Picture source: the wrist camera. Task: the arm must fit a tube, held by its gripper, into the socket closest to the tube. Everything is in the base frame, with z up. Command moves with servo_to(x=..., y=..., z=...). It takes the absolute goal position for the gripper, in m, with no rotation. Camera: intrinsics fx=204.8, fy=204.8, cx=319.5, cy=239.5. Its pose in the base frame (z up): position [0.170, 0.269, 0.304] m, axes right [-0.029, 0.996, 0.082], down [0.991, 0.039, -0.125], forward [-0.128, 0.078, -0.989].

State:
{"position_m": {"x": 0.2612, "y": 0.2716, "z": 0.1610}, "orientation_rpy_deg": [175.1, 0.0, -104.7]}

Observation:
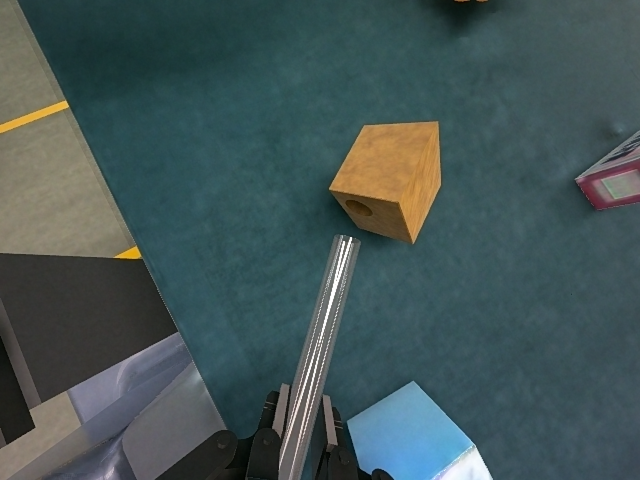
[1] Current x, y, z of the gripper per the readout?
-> {"x": 0.2612, "y": 0.2716, "z": 0.1610}
